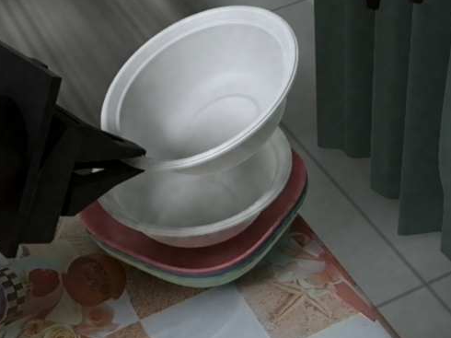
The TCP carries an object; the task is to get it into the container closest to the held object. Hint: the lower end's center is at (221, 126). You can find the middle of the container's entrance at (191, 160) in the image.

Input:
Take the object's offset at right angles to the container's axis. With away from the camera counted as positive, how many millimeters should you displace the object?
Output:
-5.2 mm
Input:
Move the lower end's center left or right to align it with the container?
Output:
left
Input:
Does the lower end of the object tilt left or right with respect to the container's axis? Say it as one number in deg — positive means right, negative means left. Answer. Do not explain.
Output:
18
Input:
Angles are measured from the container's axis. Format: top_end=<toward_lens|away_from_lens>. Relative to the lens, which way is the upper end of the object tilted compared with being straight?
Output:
top_end=toward_lens
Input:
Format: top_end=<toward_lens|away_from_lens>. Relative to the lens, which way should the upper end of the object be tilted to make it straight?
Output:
top_end=away_from_lens
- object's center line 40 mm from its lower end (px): (196, 85)
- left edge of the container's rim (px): (98, 174)
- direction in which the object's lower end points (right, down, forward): [0.38, 0.55, 0.74]
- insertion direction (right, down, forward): [0.09, 0.69, 0.72]
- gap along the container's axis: 21.1 mm
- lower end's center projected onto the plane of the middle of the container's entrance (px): (224, 150)
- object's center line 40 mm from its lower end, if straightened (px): (214, 77)
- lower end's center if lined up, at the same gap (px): (187, 136)
